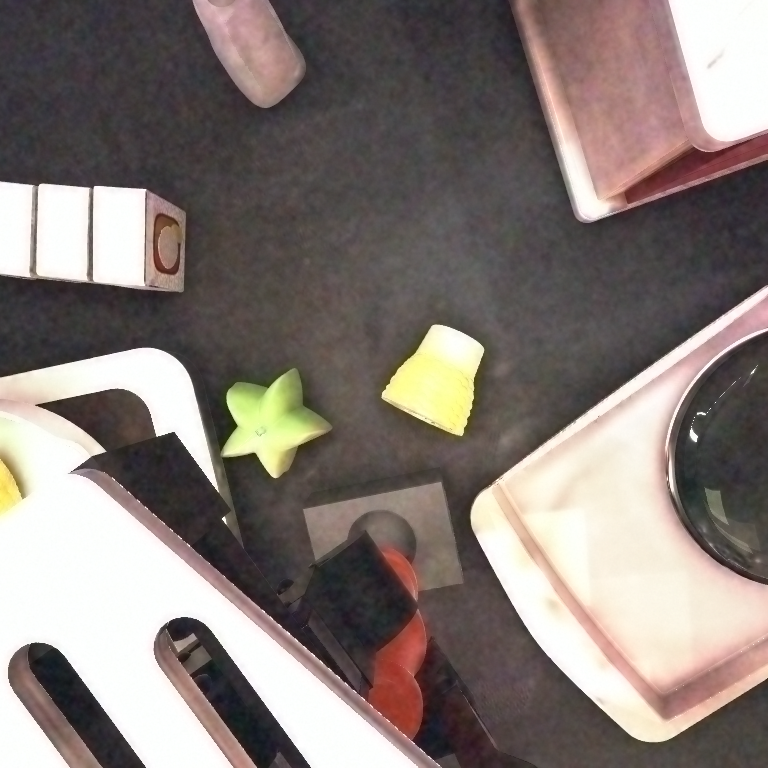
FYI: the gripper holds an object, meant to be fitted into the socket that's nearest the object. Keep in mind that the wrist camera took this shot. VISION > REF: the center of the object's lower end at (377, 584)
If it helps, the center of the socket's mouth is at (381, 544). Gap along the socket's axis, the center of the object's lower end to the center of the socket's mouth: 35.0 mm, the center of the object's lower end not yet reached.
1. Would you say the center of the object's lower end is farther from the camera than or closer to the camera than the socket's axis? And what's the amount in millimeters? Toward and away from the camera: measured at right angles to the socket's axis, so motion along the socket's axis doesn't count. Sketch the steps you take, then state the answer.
Leading end at (377, 584), socket at (381, 544)
Gap along the axis ≈ 35.0 mm
Pushed straight in, it lands at (382, 545)
Its miss has a component of 0.6 px farther from the camera
Scale that way ≈ 2.17 px/mm
Offset = 0.6 / 2.17 = 0.3 mm
So: Farther, 0.3 mm
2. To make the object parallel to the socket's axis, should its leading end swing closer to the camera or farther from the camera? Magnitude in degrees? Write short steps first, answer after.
Leading end at (377, 584)
50 mm back along its center line: (377, 657)
If it were straight, that would be at (365, 670)
The difference has a component of 13.7 px closer to the camera
At about 3.3 px/mm, that's 13.7 / 3.3 = 4.2 mm
Its rear end leans asin(4.2 / 50) = 5° that way, so its leading end points farther from the camera
So: Closer, 5°
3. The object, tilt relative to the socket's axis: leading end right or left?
Left
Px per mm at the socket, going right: 2.3
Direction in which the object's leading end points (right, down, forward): [-0.01, -0.04, 1.00]
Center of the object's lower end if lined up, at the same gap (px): (376, 583)
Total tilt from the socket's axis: 6°
